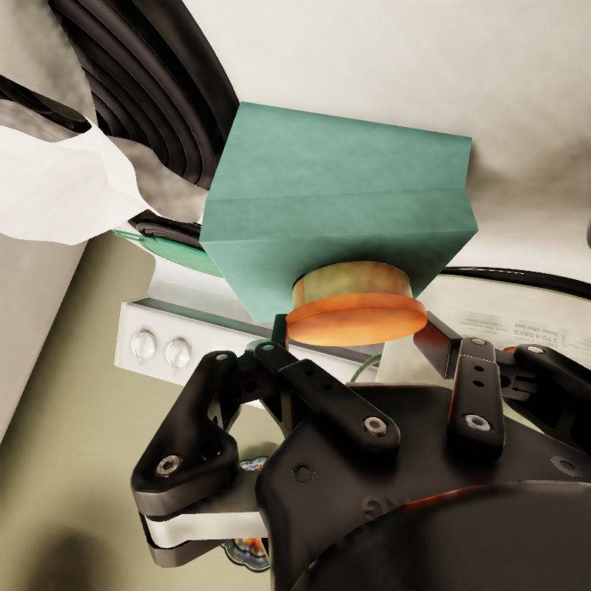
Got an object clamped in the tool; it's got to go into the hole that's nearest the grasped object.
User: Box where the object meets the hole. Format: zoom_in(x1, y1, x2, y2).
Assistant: zoom_in(260, 210, 460, 410)
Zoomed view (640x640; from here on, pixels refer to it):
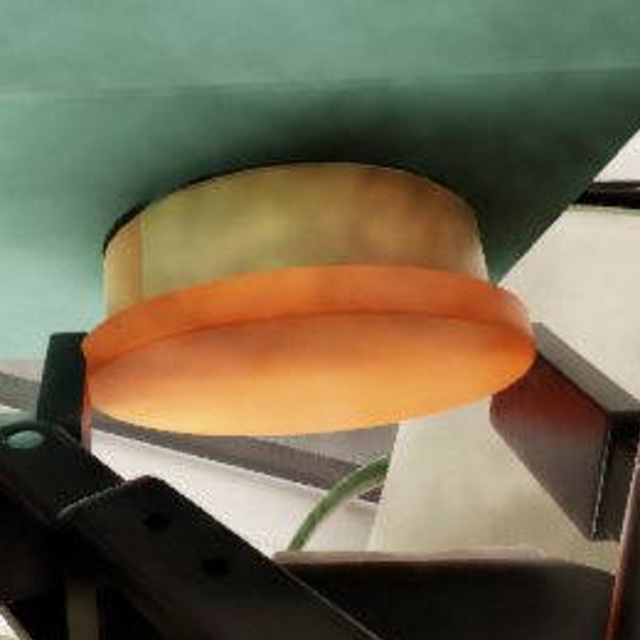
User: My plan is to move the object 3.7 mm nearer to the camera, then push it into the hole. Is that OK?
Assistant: Not yet. That move goes the wrong way. Shift the object 3.7 mm further from the camera. Then slide it straight in.
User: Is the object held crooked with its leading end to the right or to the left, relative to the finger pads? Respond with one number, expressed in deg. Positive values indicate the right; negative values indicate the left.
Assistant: 0
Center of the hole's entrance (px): (283, 252)
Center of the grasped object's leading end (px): (283, 249)
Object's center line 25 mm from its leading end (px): (297, 375)
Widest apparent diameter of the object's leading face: 366 px
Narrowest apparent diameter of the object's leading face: 149 px
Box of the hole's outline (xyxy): [103, 159, 477, 314]
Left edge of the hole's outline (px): (106, 267)
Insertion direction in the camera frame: [0.00, -0.92, 0.39]
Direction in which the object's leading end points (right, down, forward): [-0.02, -0.92, 0.39]
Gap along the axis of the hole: 1.0 mm
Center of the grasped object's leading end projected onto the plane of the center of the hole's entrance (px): (282, 244)
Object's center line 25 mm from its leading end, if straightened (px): (294, 375)
